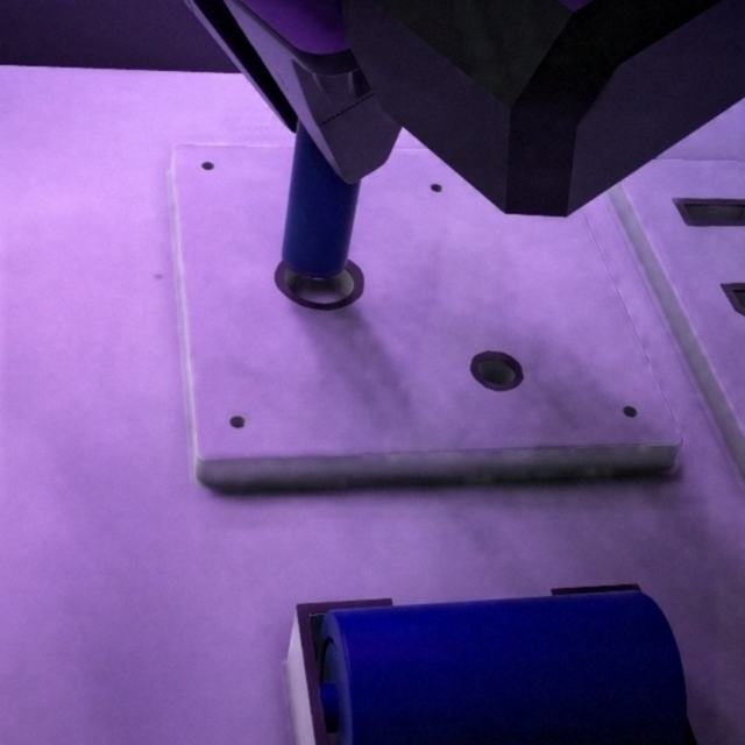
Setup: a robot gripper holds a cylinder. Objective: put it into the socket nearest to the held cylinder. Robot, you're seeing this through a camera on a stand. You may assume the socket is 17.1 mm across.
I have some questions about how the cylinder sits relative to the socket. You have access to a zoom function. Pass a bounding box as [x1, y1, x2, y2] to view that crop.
[190, 110, 420, 340]
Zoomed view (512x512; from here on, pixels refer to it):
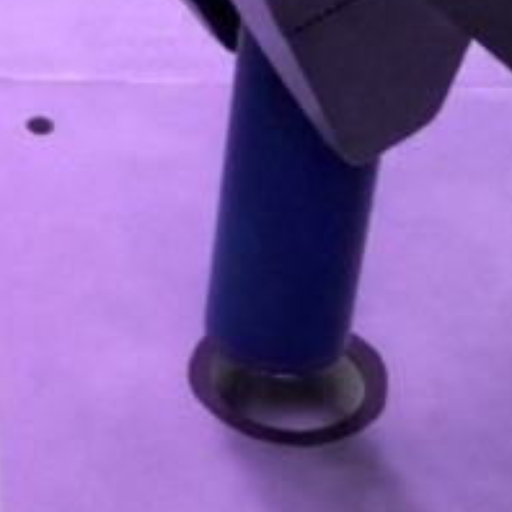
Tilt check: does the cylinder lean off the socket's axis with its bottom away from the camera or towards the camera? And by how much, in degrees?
towards, 1°
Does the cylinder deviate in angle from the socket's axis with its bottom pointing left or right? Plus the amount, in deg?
0°
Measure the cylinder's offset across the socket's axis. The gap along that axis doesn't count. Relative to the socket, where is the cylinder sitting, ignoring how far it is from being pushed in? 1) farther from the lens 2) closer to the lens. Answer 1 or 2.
2
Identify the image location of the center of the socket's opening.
(288, 377)
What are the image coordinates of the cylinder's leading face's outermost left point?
(202, 319)
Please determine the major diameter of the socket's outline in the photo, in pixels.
157 px
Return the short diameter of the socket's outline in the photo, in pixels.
103 px
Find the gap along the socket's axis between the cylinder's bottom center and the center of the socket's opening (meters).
0.0077 m
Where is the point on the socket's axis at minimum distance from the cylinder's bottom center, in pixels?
(296, 324)
